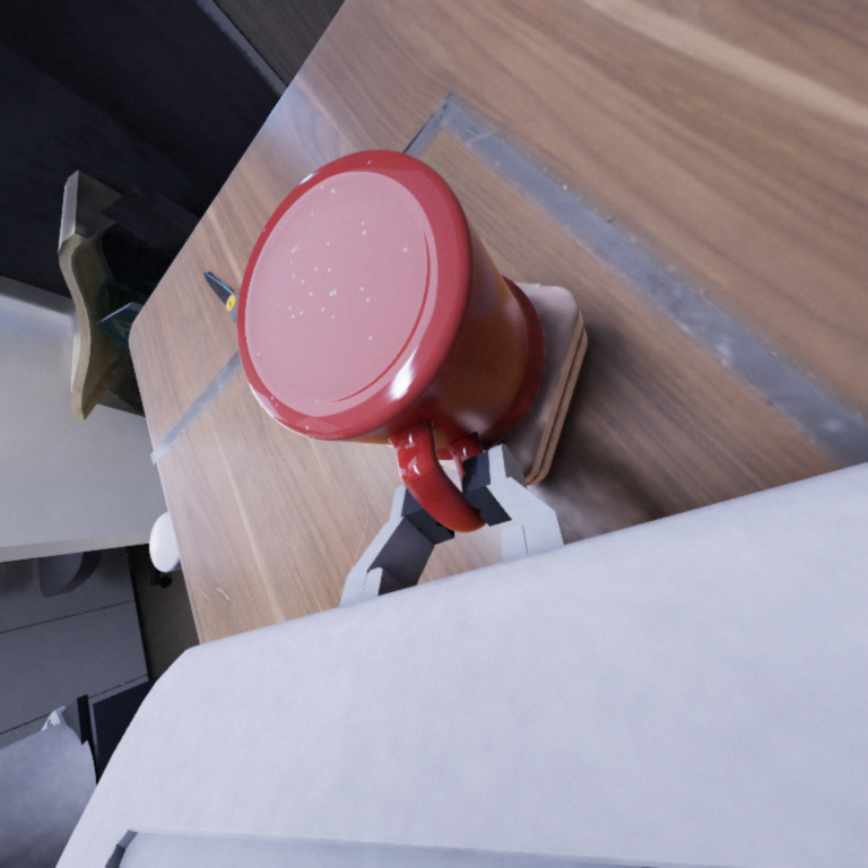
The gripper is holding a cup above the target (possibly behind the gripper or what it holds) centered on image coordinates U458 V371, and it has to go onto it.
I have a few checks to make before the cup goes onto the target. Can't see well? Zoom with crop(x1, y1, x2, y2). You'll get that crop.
crop(180, 160, 590, 570)
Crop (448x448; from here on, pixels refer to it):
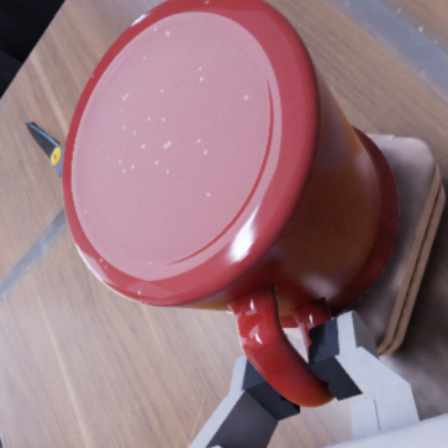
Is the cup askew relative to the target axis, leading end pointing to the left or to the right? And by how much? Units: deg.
left, 2.6°
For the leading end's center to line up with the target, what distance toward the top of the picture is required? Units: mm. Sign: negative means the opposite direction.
0.1
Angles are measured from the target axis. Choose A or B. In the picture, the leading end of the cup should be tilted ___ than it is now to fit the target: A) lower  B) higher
A
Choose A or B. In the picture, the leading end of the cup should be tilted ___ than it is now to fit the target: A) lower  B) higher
A
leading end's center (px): (289, 222)
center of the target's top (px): (304, 231)
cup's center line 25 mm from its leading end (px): (263, 206)
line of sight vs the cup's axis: 28.2°
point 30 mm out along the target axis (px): (274, 211)
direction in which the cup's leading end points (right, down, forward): [0.43, 0.06, 0.90]
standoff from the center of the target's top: 15.3 mm
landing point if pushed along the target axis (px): (304, 231)
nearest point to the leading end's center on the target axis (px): (290, 221)
